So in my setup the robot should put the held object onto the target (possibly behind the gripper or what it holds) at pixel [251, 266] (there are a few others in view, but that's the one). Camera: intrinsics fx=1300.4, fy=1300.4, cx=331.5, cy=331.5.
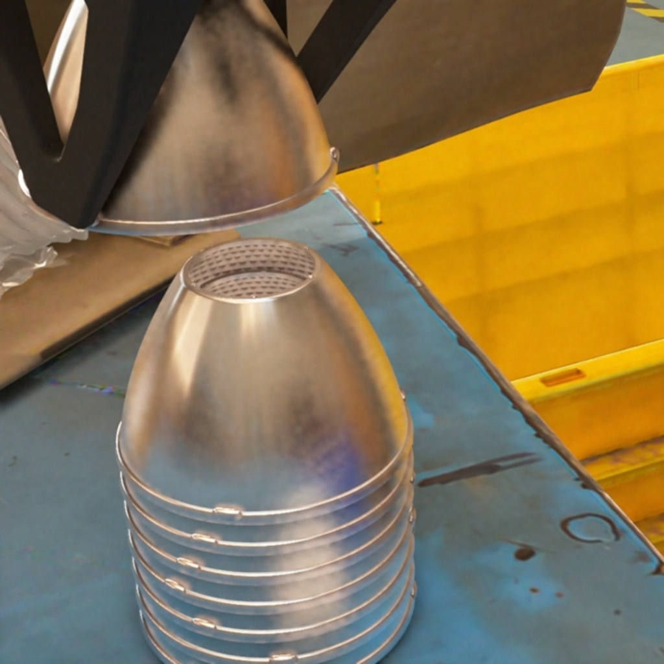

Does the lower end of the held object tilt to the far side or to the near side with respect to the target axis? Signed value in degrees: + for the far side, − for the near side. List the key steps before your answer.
If it were straight, the held object would be seen about 68° from end-on
It's seen about 70° from end-on
Its top leans 70 - 68 = 2° to the far side, so its lower end points to the near side
=> -2
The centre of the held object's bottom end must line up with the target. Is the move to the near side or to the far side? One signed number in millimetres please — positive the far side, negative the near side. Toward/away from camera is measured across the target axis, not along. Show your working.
Lower end at (179, 172), target at (251, 266)
Gap along the axis ≈ 18.2 mm
Pushed straight on, it lands at (186, 245)
Its miss has a component of 26.5 px to the far side
Scale that way ≈ 1.89 px/mm
Offset = 26.5 / 1.89 = 14.0 mm
=> -14.0
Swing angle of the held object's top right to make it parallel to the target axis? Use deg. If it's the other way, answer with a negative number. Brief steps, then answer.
Lower end at (179, 172)
20 mm back along its center line: (172, 86)
If it were straight, that would be at (170, 87)
The difference has a component of 1.7 px right
At about 4.61 px/mm, that's 1.7 / 4.61 = 0.4 mm
Its top leans asin(0.4 / 20) = 1° that way, so its lower end points left
=> -1
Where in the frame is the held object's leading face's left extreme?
(18, 182)
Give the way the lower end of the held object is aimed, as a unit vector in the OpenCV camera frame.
[0.02, 0.88, 0.47]
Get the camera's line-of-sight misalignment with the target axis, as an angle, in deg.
64
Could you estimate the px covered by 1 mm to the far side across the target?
2.0
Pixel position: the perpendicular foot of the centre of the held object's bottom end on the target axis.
(246, 191)
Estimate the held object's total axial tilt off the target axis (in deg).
2
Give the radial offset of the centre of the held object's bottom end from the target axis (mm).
20.0
